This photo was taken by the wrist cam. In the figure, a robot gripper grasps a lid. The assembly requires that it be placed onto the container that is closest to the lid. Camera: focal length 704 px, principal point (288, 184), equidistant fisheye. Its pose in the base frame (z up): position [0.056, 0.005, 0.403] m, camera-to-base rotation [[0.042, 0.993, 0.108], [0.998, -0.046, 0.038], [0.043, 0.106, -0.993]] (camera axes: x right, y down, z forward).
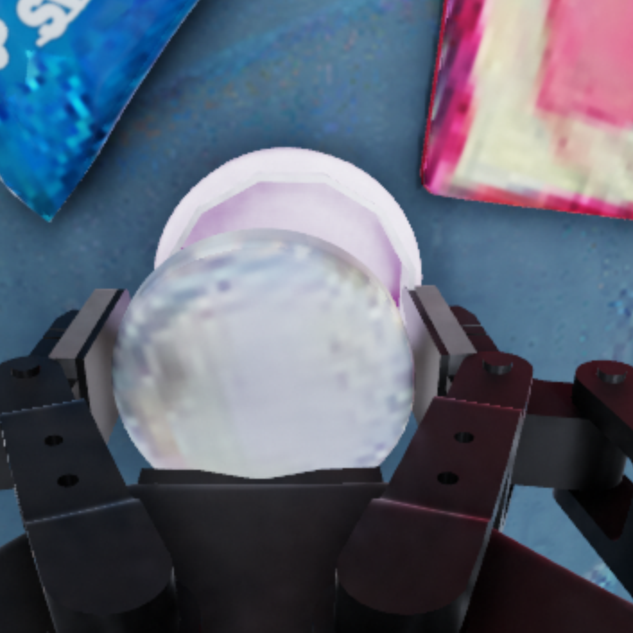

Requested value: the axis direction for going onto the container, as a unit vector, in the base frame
[0.00, 0.00, -1.00]

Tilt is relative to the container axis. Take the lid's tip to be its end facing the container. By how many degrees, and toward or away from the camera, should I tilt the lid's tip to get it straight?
7 degrees, away from the camera.

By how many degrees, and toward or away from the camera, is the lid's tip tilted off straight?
7 degrees, toward the camera.

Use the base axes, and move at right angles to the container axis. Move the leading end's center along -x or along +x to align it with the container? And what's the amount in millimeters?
-x, 12.6 mm

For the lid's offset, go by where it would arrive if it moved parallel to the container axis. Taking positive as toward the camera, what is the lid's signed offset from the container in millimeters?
-12.4 mm

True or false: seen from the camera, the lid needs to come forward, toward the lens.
True

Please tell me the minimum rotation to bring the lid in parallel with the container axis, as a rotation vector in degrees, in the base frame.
[-1, -7, 0]
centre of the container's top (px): (289, 300)
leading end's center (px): (263, 368)
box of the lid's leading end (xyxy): [119, 227, 407, 484]
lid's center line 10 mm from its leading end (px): (263, 392)
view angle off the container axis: 16°
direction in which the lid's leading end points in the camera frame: [-0.03, -0.22, 0.97]
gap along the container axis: 5.5 mm
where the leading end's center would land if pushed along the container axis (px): (263, 359)
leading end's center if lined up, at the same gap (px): (290, 308)
